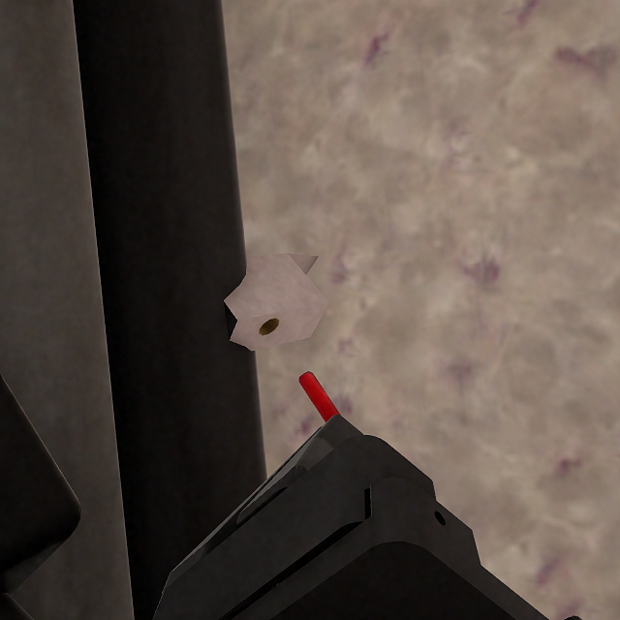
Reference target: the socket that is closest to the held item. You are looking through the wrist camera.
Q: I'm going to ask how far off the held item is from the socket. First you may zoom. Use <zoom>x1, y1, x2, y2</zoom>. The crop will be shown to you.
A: <zoom>210, 310, 370, 470</zoom>
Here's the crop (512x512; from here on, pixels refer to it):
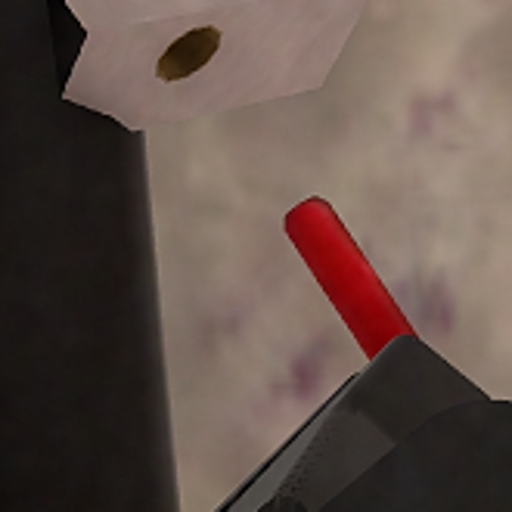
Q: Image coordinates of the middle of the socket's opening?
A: (188, 53)
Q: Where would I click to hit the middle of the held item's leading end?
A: (298, 203)
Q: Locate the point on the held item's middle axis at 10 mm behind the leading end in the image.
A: (344, 274)
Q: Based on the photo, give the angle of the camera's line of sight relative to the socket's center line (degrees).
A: 60°
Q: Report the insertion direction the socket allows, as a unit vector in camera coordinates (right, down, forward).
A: [-0.56, -0.68, 0.48]
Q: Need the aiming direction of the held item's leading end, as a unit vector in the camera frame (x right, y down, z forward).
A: [-0.55, -0.79, 0.29]
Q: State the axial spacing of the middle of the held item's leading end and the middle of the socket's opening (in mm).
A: 23.7 mm
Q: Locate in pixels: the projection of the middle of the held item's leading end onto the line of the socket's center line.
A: (293, 194)
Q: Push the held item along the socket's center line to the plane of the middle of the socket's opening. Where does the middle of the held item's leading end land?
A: (194, 64)
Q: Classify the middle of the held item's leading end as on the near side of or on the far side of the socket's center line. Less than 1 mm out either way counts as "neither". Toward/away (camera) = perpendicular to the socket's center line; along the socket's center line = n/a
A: Far side
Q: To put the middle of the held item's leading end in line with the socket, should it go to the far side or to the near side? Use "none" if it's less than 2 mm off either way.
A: Near side
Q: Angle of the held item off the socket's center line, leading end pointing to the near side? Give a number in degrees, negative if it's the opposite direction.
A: +13
